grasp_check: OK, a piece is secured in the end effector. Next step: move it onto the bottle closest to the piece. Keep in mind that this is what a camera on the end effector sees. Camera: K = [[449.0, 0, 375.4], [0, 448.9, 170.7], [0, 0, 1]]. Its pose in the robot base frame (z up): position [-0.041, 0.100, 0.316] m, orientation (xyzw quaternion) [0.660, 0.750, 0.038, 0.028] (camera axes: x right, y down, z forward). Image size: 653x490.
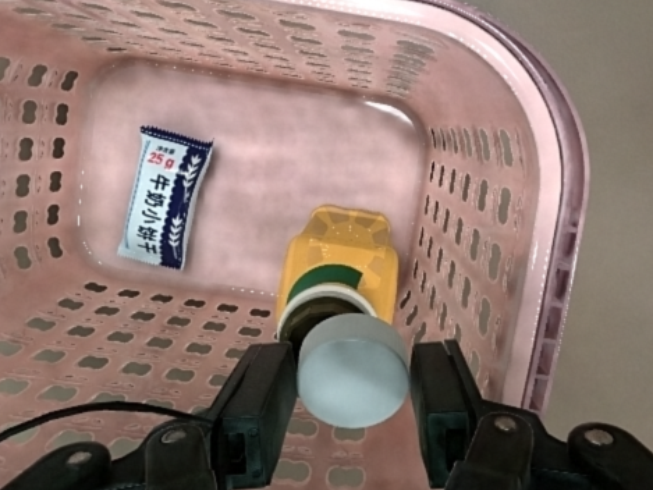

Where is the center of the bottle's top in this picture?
[325, 354]
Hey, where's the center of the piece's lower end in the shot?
[354, 358]
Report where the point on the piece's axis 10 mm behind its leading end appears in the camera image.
[353, 379]
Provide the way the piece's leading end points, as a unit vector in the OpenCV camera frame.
[-0.02, -0.31, 0.95]
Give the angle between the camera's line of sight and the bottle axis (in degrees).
28.0°
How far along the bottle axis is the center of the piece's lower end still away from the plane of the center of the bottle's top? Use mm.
5.8 mm
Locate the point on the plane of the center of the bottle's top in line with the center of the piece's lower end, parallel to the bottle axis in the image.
[354, 350]
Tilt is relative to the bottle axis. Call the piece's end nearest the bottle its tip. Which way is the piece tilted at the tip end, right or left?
Left
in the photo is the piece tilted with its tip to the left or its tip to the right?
left
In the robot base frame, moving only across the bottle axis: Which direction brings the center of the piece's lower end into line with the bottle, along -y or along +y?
-y
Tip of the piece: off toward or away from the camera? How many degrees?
Toward, 12.6°
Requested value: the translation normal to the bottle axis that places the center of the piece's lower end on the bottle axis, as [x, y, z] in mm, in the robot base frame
[2.6, -10.7, 0.0]
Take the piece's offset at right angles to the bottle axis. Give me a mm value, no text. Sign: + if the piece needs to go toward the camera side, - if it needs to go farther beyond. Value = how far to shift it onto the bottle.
-2.8
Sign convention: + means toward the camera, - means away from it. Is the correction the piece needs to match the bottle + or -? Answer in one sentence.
The correction is -.
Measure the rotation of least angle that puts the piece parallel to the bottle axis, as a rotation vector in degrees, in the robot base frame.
[2, -13, 0]
